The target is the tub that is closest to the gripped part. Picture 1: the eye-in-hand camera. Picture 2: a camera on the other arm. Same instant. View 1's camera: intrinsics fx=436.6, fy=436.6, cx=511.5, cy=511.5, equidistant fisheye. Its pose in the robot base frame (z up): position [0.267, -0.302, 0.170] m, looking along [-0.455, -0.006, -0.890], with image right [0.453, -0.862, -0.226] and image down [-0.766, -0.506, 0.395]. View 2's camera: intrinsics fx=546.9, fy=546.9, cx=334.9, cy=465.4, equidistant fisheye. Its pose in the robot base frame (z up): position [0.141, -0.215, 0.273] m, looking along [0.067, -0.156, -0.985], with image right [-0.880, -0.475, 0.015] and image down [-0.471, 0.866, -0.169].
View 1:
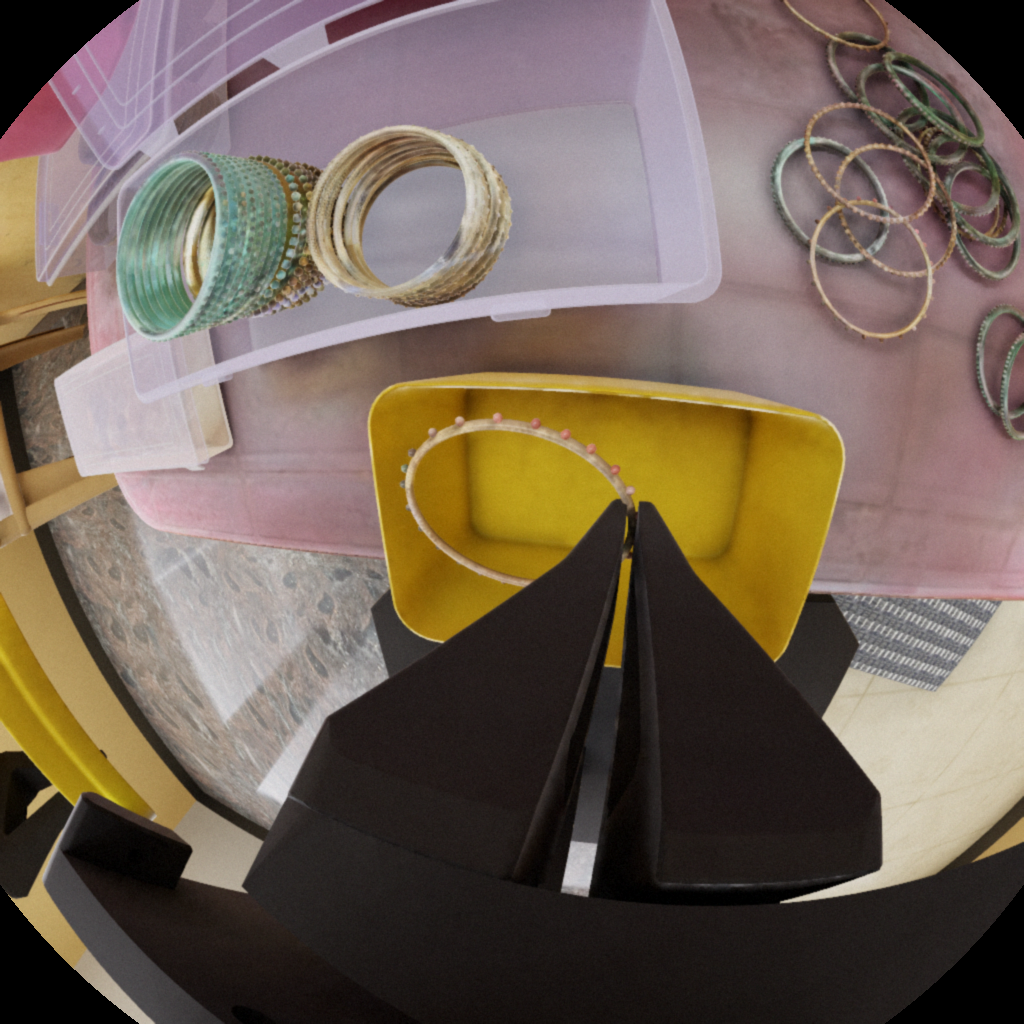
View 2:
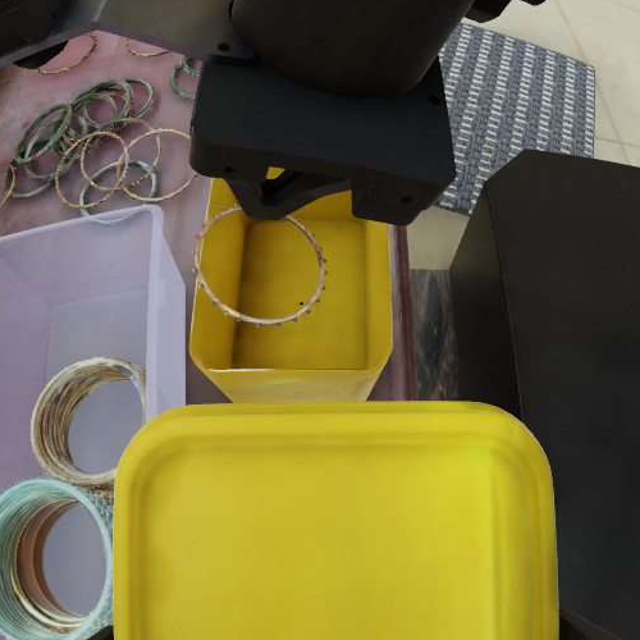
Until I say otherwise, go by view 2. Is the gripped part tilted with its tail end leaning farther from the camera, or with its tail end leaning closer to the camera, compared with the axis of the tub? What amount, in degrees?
Closer, 7.1°
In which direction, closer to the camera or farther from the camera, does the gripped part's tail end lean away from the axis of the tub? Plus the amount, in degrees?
Closer, 7.1°
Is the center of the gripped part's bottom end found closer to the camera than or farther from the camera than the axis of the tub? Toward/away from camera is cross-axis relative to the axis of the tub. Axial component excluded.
Closer
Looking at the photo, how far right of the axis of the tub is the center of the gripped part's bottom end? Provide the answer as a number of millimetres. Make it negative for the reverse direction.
-16
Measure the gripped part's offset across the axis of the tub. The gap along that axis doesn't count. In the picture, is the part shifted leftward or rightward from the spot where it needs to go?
It's shifted leftward.
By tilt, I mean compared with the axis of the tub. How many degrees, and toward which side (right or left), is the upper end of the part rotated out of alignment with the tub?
22.8° to the right
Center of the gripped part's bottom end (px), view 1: (517, 514)
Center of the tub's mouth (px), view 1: (597, 547)
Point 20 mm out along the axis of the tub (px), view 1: (592, 589)
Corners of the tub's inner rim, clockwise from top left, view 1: (369, 387), (848, 424), (770, 673), (400, 630)
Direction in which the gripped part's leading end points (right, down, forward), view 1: [0.25, -0.72, 0.64]
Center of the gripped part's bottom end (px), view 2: (260, 263)
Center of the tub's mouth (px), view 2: (294, 239)
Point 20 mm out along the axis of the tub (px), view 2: (292, 213)
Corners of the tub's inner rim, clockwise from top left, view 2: (220, 142), (382, 141), (389, 372), (190, 370)
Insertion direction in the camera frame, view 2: [-0.02, 0.17, 0.99]
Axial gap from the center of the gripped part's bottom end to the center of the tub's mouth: 11 mm
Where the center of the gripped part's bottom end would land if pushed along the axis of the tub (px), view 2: (263, 276)
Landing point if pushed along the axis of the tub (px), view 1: (527, 496)
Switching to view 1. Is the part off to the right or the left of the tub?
It's off to the left.
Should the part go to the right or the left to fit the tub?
It should go to the right.
